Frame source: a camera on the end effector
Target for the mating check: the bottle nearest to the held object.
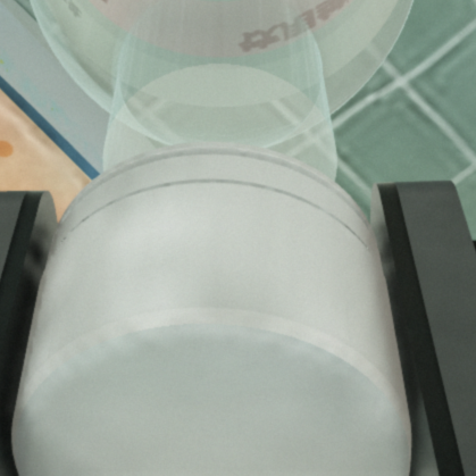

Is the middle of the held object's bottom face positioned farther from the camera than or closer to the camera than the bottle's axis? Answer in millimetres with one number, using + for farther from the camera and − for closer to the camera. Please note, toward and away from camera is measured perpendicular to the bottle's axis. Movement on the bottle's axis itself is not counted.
-1.6
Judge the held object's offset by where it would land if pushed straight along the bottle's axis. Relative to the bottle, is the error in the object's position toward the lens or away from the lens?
Toward the lens
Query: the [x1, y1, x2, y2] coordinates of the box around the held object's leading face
[50, 140, 379, 386]
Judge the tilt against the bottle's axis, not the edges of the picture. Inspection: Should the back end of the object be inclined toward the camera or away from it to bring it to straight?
The back end should be inclined 3° toward the camera.
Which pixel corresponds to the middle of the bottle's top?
(219, 166)
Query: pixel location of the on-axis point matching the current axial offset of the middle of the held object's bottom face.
(218, 286)
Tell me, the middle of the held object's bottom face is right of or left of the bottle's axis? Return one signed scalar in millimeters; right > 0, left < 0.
-0.5
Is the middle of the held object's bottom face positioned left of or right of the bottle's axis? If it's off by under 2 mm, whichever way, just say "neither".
neither
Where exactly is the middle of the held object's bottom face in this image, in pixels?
(213, 273)
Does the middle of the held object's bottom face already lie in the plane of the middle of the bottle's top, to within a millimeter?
no
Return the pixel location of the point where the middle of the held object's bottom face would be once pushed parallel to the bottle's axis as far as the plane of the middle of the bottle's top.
(215, 153)
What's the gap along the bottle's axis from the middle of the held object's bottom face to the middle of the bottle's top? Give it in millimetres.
19.9 mm
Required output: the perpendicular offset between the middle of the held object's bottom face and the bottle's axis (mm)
1.7
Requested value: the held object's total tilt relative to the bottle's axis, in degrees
3
